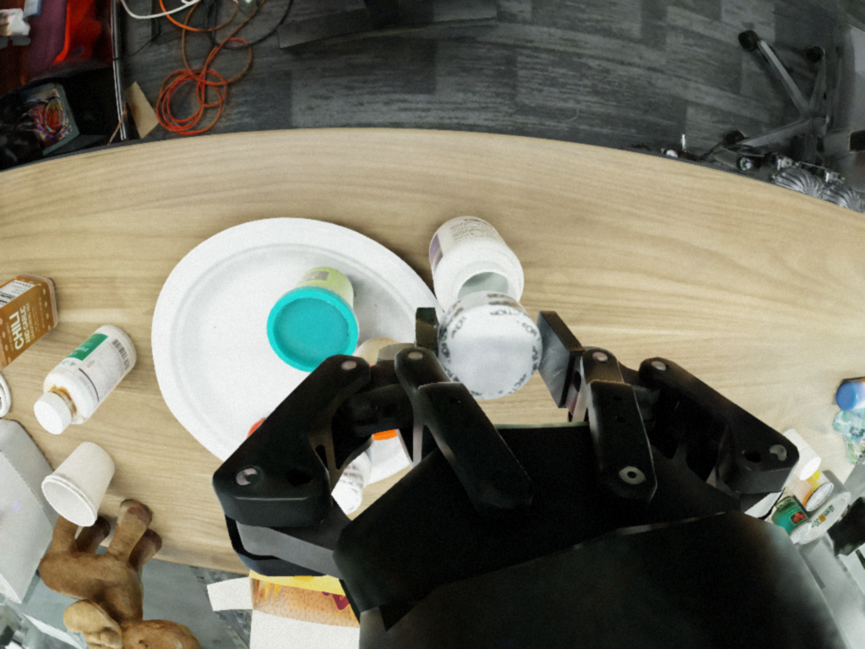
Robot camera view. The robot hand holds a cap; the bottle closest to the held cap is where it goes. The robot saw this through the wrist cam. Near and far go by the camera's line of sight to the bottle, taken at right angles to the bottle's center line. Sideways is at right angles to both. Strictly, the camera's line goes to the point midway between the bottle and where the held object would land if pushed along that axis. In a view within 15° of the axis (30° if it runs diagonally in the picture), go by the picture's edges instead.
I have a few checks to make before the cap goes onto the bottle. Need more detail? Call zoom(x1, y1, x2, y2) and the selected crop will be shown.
zoom(370, 240, 560, 430)
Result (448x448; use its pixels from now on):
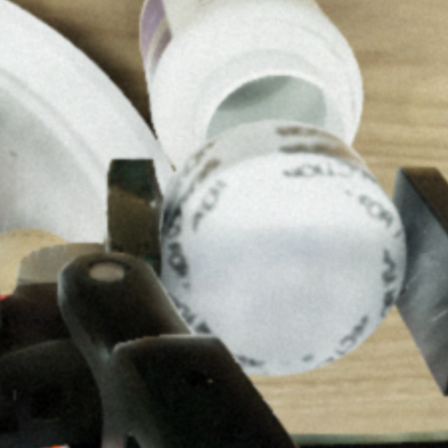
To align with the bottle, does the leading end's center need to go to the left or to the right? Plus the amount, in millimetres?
6.5 mm right
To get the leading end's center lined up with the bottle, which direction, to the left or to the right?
right
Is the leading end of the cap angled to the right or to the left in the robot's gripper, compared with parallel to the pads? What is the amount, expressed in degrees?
0°
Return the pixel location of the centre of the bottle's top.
(275, 143)
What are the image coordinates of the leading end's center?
(268, 223)
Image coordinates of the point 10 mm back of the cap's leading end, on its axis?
(277, 250)
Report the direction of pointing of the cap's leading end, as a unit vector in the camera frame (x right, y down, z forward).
[-0.05, -0.41, 0.91]
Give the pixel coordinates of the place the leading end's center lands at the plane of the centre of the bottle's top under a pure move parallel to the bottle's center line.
(241, 146)
